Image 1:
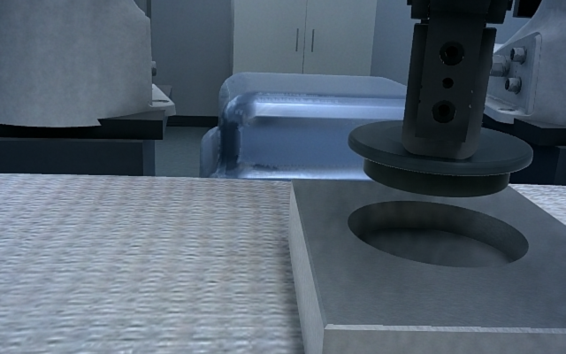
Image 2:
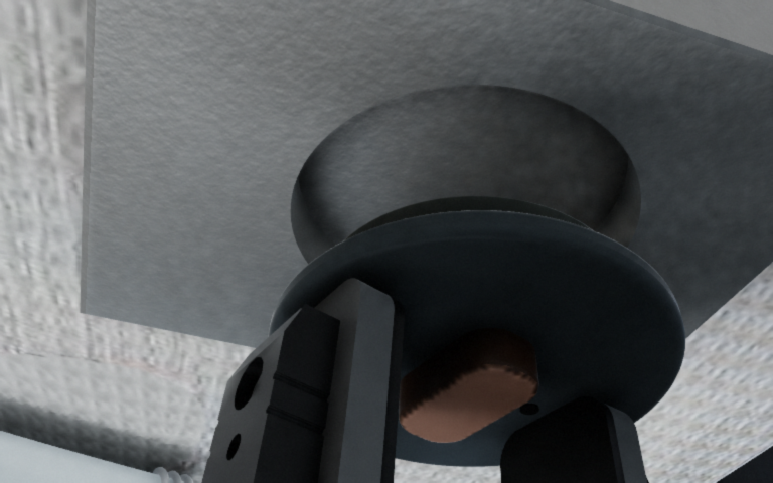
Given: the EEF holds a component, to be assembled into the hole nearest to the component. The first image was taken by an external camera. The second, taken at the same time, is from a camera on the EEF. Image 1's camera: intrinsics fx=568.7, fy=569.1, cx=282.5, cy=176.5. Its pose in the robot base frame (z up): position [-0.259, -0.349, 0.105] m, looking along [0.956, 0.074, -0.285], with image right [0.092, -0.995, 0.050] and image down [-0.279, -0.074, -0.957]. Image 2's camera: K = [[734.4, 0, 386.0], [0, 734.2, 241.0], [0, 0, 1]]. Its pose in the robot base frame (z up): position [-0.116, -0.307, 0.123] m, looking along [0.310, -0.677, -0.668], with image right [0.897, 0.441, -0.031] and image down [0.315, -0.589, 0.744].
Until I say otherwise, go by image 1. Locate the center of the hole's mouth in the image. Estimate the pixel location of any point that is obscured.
(435, 229)

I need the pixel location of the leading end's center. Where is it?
(433, 174)

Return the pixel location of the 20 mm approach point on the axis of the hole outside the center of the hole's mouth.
(442, 176)

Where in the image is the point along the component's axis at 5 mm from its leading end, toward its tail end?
(435, 160)

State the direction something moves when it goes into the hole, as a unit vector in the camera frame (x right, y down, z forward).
[-0.05, 0.96, 0.28]

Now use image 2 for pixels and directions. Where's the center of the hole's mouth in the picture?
(462, 226)

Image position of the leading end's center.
(468, 306)

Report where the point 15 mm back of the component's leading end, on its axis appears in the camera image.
(472, 386)

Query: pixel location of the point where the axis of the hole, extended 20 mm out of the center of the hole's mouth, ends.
(467, 315)

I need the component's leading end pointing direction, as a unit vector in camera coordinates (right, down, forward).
[0.04, -0.73, 0.69]

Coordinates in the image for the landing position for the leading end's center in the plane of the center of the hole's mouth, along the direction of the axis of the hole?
(463, 211)

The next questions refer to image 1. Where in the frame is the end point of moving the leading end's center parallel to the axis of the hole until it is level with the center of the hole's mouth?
(426, 230)

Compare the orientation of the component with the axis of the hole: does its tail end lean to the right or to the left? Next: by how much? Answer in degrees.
left, 1°

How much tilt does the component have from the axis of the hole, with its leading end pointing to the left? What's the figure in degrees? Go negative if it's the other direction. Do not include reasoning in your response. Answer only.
-1

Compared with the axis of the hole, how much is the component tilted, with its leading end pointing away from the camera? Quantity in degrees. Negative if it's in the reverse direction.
+1

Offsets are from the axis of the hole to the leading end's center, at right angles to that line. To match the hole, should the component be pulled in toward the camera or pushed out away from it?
Pushed out

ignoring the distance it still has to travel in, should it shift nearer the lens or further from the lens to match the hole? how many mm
further from the lens, 2.5 mm

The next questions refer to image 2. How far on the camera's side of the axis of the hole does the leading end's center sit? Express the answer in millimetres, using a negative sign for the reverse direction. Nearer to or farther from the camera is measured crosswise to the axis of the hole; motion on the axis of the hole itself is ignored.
+3.9

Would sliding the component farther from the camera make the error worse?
No

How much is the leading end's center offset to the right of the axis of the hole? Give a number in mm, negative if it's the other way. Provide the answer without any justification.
+0.3
